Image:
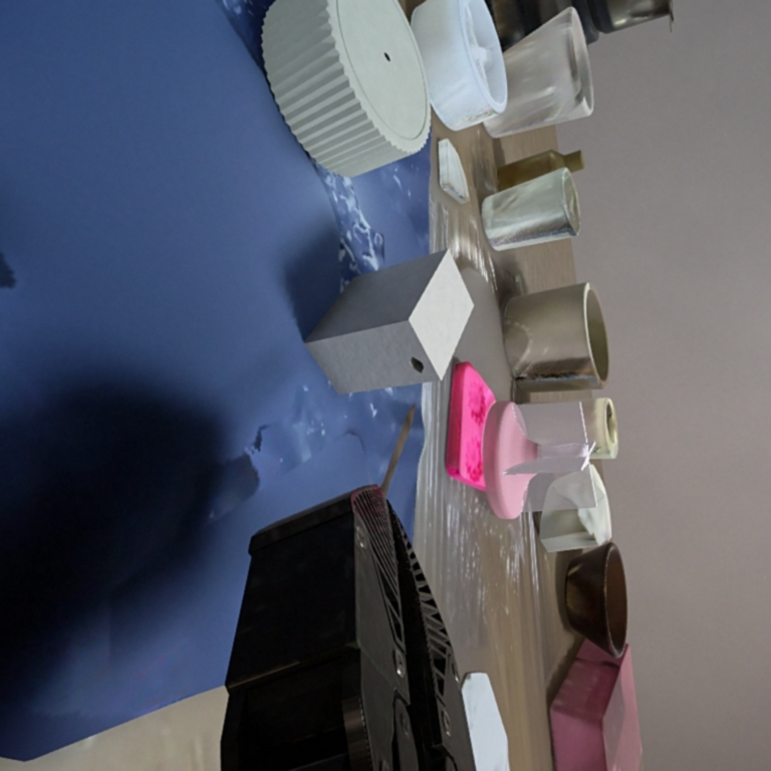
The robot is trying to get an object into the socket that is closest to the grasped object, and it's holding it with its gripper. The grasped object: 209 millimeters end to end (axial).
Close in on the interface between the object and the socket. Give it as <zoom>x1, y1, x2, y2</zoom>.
<zoom>380, 350, 490, 460</zoom>
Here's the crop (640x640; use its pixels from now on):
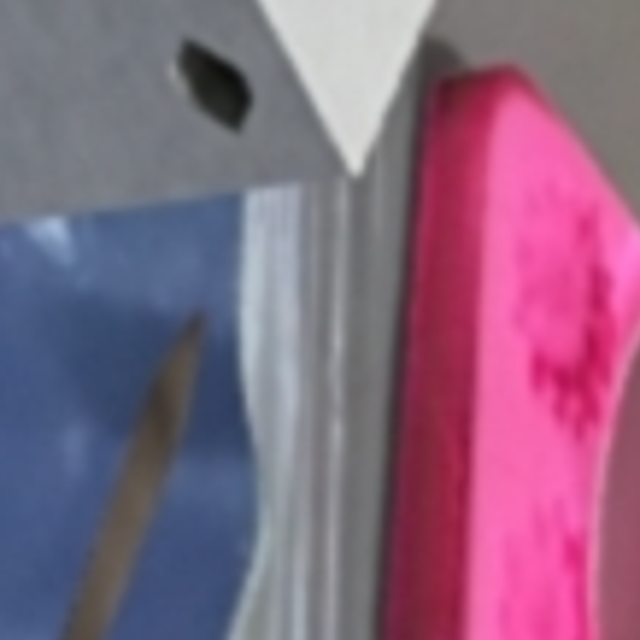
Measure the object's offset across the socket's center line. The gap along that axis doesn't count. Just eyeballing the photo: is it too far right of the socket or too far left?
It's too far right.
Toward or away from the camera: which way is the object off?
Away from the camera
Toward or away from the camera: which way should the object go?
Toward the camera
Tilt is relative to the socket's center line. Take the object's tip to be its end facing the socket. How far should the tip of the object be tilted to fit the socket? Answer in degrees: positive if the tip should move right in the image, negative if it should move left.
+3°
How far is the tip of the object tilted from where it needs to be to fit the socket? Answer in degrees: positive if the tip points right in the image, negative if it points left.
-3°
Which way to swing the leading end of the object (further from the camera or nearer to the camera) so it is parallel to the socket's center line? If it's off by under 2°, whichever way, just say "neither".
nearer
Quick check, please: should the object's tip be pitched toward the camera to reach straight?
Yes
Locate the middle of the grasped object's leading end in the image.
(202,314)
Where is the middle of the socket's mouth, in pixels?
(212,86)
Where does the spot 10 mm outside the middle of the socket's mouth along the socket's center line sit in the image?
(168,177)
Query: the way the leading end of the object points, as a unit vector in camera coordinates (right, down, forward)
[0.27, -0.60, 0.76]
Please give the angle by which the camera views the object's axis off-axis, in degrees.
42
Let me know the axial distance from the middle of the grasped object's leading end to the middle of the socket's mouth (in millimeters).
17.0
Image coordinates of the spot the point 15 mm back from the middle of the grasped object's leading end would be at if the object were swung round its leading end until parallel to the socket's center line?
(130,469)
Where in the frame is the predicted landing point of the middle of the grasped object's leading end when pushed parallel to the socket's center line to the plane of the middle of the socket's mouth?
(275,155)
